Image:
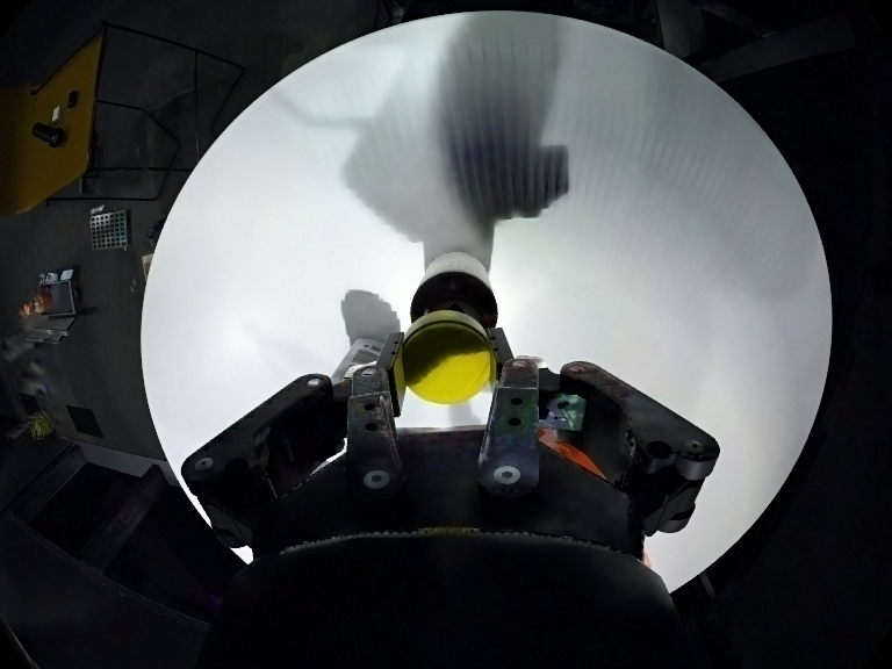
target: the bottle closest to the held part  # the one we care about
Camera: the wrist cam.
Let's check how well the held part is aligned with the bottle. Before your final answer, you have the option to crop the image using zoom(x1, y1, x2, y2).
zoom(370, 300, 510, 440)
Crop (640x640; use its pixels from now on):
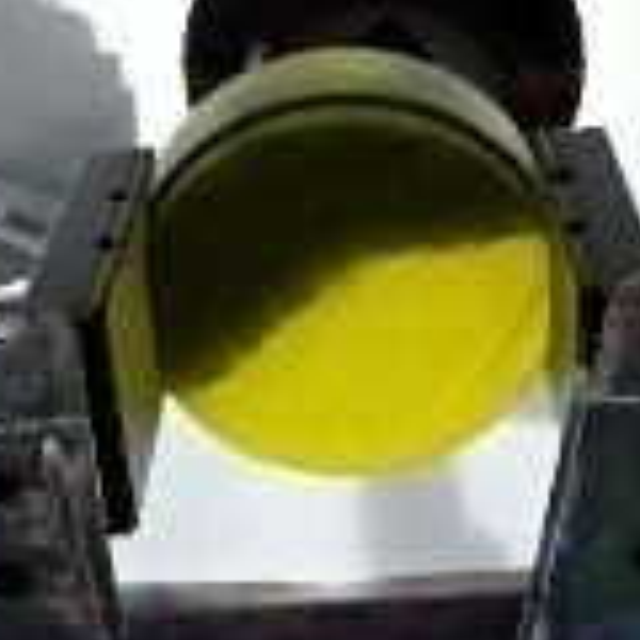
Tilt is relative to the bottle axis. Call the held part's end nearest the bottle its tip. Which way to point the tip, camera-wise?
Away from the camera.
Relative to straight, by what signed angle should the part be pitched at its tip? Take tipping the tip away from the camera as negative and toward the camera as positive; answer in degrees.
-6°
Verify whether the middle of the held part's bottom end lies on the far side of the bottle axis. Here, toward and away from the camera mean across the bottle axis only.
Yes
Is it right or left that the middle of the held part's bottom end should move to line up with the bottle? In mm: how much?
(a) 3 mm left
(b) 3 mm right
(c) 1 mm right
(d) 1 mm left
b
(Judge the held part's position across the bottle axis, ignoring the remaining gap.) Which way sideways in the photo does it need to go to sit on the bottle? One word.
right
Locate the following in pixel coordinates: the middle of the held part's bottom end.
(345, 233)
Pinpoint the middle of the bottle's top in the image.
(378, 142)
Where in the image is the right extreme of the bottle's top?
(524, 155)
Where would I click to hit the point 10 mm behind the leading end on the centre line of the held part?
(347, 286)
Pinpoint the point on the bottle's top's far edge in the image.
(366, 274)
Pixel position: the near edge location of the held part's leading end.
(362, 48)
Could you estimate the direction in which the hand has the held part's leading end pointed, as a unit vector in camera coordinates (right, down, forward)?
[-0.02, -0.46, 0.89]
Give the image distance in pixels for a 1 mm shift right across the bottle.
9.3
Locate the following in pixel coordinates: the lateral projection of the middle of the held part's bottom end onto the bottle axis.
(373, 211)
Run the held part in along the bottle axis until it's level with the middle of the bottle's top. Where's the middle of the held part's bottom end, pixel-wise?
(353, 162)
